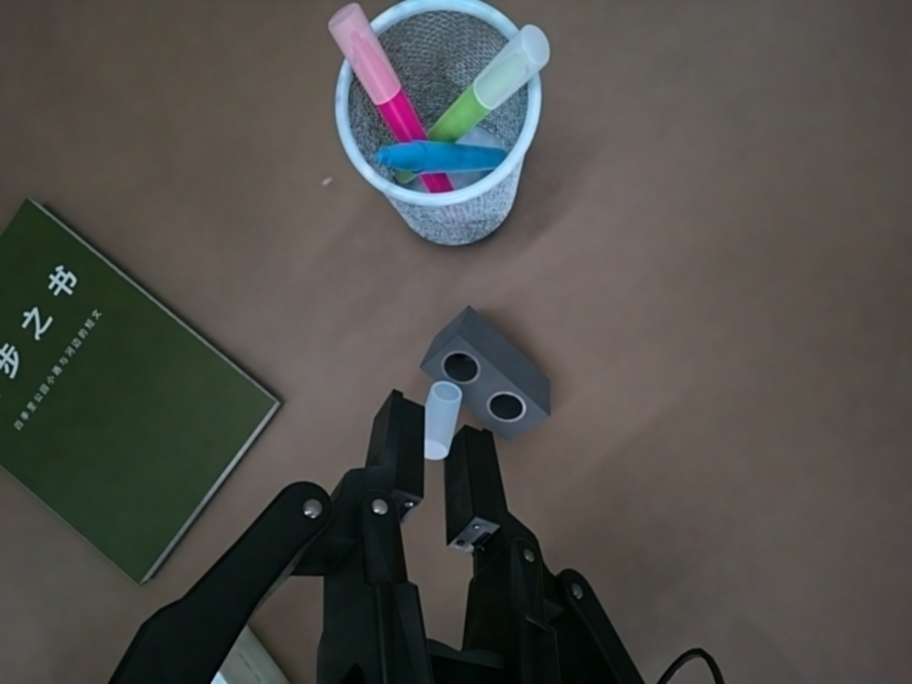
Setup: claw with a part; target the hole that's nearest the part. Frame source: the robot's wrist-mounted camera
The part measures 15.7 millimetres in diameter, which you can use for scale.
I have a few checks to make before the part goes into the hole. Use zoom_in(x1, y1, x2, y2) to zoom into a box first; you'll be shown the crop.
zoom_in(390, 330, 550, 490)
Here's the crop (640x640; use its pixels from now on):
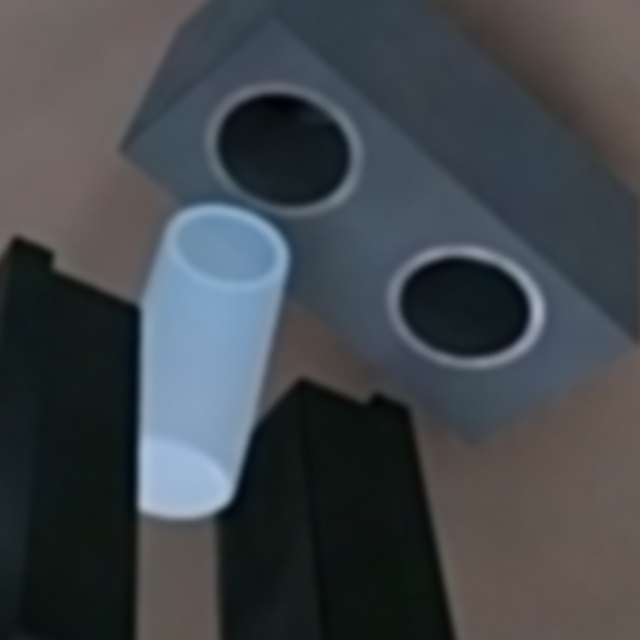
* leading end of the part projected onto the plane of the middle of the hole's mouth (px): [249, 183]
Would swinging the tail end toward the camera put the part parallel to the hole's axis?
yes
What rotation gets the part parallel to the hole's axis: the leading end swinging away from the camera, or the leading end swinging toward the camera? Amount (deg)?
10° away
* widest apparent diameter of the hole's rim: 138 px
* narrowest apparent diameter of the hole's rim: 110 px
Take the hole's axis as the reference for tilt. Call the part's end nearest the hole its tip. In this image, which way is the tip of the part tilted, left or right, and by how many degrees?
Left, 3 degrees
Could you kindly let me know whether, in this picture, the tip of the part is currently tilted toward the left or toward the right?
The tip is tilted toward the left.
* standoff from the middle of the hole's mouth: 13.7 mm
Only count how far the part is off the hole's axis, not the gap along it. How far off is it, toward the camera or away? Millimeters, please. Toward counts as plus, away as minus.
-6.6 mm
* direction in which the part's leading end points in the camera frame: [0.19, -0.66, 0.73]
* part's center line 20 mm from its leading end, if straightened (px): [186, 361]
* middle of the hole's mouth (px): [283, 151]
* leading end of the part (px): [226, 249]
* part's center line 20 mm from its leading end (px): [188, 383]
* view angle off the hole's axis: 36°
